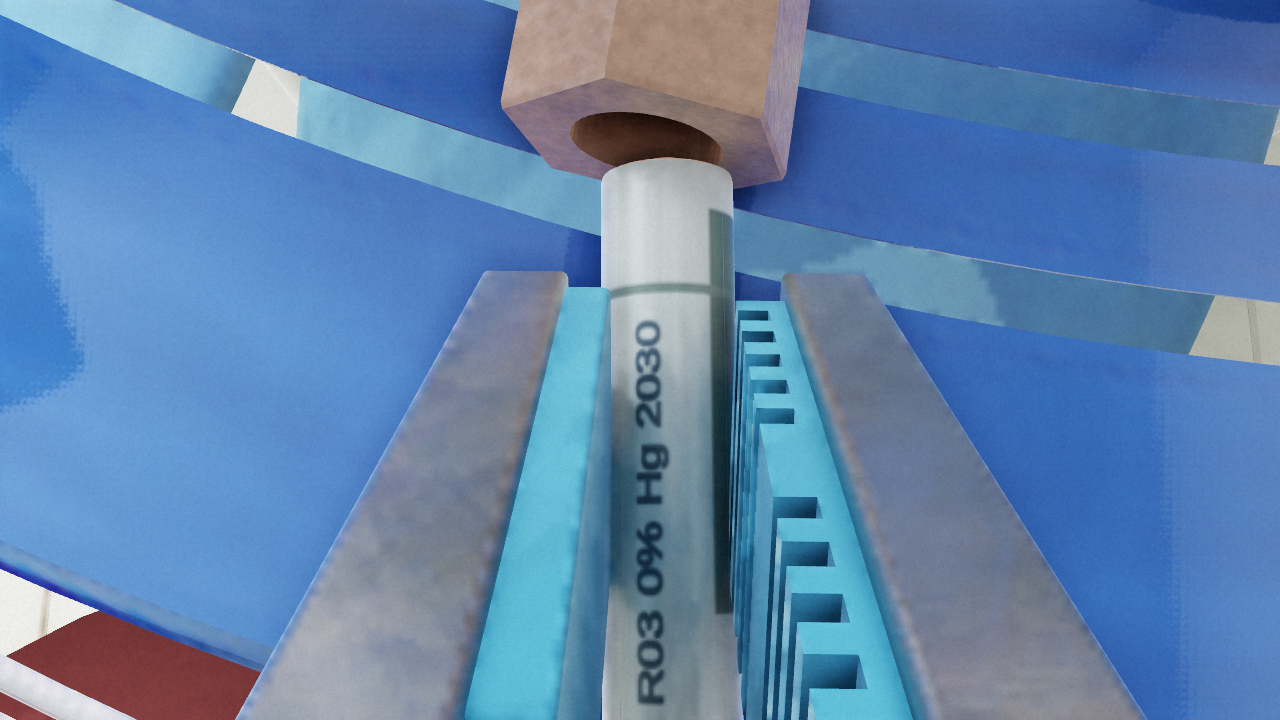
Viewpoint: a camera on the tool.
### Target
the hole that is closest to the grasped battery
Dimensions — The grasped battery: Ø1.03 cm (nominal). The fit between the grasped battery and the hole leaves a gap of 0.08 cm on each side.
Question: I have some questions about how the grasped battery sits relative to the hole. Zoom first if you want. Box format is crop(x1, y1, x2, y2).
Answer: crop(320, 60, 920, 660)
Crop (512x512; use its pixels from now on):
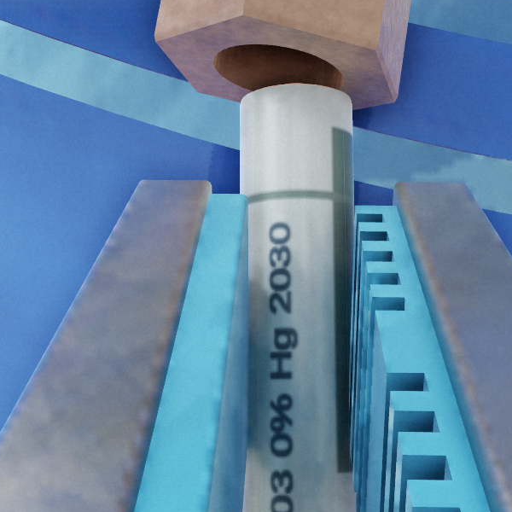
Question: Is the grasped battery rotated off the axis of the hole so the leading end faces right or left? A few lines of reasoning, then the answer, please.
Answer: Leading end at (295, 88)
30 mm back along its center line: (299, 419)
If it were straight, that would be at (243, 414)
The difference has a component of 56.9 px right
At about 11.54 px/mm, that's 56.9 / 11.54 = 4.9 mm
Its tail end leans asin(4.9 / 30) = 9° that way, so its leading end points left
Answer: Left
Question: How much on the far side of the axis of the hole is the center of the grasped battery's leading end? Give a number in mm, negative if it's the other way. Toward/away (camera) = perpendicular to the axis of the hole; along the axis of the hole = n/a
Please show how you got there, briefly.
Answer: Leading end at (295, 88), hole at (278, 73)
Gap along the axis ≈ 0.5 mm
Pushed straight in, it lands at (296, 83)
Its miss has a component of 7.2 px away from the camera
Scale that way ≈ 4.13 px/mm
Offset = 7.2 / 4.13 = 1.7 mm
Answer: +1.7
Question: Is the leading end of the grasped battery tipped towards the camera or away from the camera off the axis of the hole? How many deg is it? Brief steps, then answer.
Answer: If it were straight, the grasped battery would be seen about 69° from end-on
It's seen about 72° from end-on
Its tail end leans 72 - 69 = 3° away from the camera, so its leading end points towards the camera
Answer: Towards, 3°
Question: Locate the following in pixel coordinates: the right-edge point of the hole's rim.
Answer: (343, 83)
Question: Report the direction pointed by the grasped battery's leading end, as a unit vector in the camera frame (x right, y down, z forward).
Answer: [-0.01, -0.99, 0.15]
